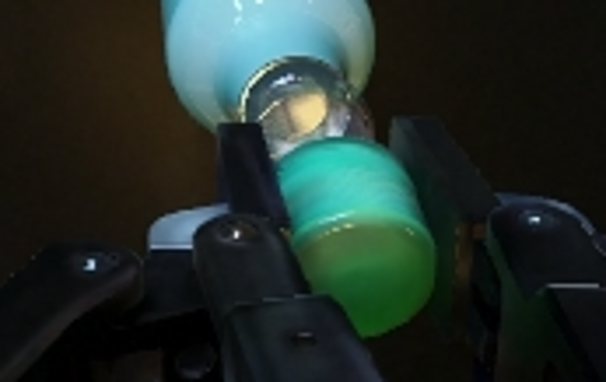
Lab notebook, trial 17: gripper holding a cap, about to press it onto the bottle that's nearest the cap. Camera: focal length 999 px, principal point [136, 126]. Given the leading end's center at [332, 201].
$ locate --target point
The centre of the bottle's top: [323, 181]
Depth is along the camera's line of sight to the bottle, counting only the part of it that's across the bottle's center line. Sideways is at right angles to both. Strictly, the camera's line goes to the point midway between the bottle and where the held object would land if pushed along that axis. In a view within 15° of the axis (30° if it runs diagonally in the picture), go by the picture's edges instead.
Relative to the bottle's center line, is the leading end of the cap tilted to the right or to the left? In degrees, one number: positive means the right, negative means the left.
+3
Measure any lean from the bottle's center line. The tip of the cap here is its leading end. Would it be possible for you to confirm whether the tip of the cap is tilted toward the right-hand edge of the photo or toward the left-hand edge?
It is tilted toward the right-hand edge.
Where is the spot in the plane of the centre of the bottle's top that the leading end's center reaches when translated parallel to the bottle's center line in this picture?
[327, 189]
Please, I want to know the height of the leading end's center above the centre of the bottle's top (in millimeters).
4.1 mm
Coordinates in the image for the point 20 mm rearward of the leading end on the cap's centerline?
[357, 279]
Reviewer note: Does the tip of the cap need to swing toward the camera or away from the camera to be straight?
The tip needs to swing 7° away from the camera.
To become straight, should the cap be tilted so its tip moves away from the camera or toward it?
It should be tilted so its tip moves away from the camera.
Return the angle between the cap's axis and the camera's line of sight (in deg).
37°
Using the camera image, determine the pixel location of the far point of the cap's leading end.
[355, 257]
